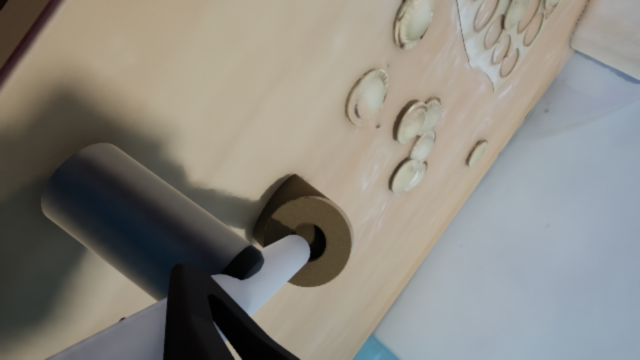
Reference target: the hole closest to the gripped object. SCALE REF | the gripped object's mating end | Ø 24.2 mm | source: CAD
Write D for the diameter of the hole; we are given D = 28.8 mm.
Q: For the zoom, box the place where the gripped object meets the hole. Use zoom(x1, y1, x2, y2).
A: zoom(240, 190, 350, 300)
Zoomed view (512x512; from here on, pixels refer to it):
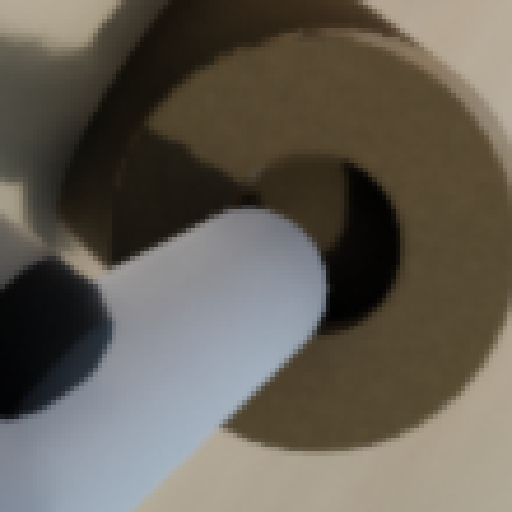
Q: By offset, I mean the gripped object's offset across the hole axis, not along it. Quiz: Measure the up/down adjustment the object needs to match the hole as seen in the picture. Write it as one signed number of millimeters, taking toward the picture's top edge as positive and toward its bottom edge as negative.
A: +6 mm
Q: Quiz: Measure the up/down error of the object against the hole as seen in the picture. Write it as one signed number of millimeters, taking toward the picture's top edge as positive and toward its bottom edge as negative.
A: -6 mm
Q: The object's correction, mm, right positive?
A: 9 mm
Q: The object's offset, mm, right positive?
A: -9 mm
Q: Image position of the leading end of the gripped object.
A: (250, 286)
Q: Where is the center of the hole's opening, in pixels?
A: (310, 244)
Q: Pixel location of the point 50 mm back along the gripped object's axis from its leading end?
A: (168, 344)
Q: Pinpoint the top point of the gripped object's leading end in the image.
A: (250, 207)
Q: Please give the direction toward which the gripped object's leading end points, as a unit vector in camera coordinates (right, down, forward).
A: [0.15, 0.01, 0.99]
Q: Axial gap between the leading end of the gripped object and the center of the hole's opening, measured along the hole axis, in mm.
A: Can't tell exactly when looking along the axis: probably 0 to 18 mm. A side view would help.
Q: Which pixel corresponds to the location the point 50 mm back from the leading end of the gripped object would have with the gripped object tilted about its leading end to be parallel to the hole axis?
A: (168, 352)
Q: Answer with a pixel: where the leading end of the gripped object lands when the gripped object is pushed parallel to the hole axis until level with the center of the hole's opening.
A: (254, 283)
